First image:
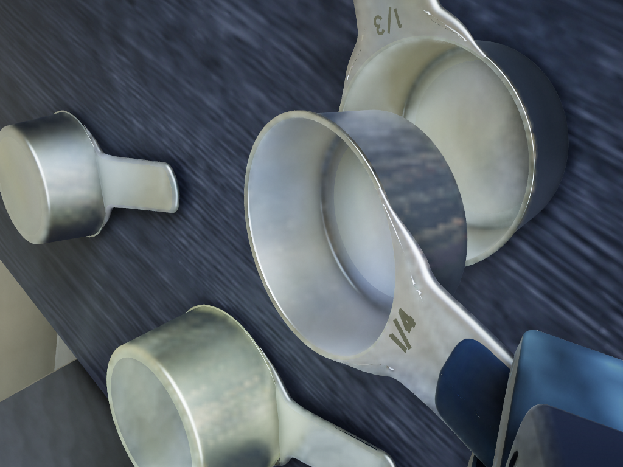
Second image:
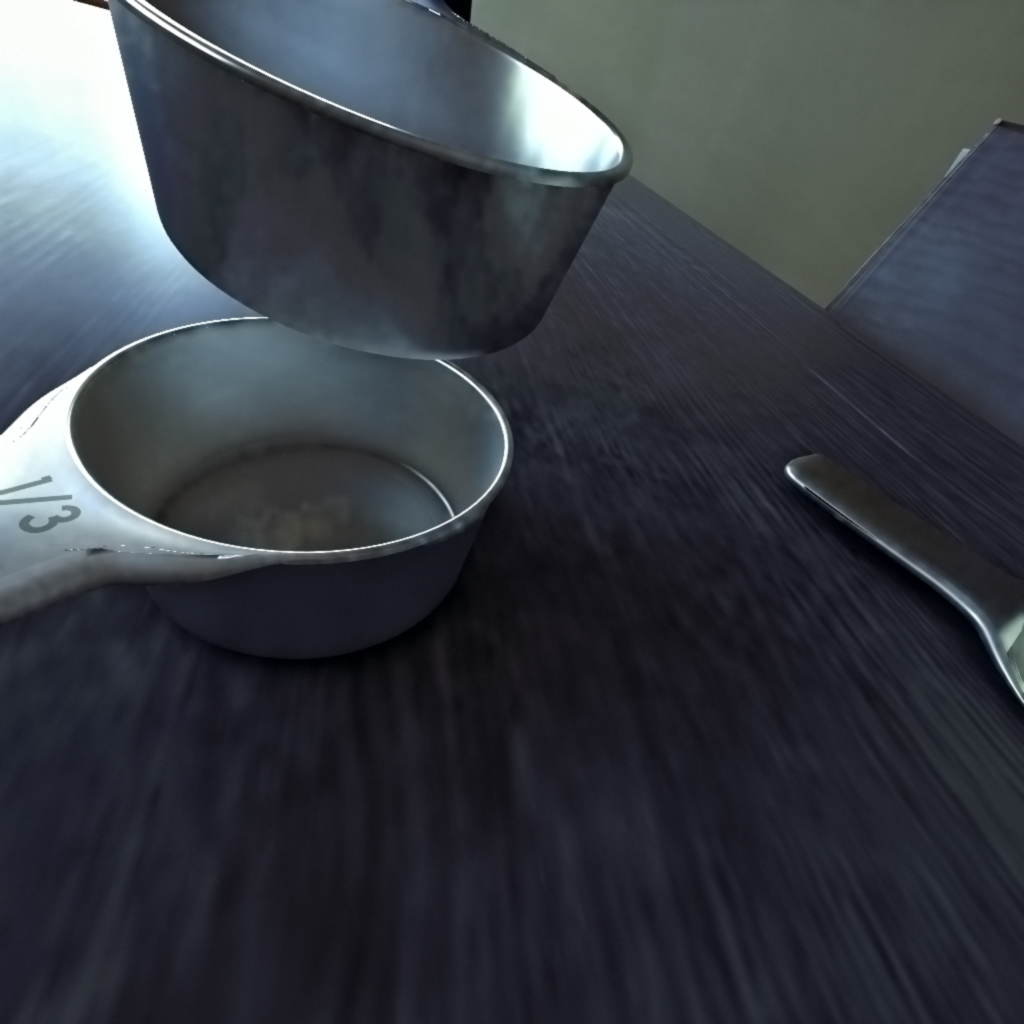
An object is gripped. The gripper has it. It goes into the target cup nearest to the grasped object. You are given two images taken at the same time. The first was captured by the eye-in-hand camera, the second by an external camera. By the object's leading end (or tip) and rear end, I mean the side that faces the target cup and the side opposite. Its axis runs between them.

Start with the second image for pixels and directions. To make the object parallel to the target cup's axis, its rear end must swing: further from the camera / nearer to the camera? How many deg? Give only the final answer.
further, 9 deg
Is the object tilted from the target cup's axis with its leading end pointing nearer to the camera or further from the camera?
further
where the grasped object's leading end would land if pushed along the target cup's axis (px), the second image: x=366, y=382
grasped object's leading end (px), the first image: x=389, y=216
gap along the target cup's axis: 23 mm
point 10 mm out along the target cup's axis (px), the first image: x=401, y=162
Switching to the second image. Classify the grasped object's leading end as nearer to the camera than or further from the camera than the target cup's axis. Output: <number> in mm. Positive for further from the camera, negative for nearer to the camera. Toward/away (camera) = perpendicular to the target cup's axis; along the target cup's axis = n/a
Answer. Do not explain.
+9
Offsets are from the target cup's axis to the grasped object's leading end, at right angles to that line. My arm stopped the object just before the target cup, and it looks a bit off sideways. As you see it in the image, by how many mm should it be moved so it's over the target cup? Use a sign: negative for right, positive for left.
+8 mm
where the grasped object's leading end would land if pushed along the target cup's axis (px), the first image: x=439, y=197
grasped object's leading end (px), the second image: x=374, y=250
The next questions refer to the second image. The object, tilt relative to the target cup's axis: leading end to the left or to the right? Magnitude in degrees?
left, 4 deg
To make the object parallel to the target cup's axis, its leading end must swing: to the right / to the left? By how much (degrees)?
right, 4 deg
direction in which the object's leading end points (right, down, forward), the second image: [-0.33, 0.62, 0.71]
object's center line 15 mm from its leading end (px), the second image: x=390, y=140
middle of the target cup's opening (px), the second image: x=316, y=407
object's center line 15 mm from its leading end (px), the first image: x=343, y=230
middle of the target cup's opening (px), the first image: x=423, y=155
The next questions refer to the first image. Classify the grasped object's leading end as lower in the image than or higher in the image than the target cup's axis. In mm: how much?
lower, 12 mm
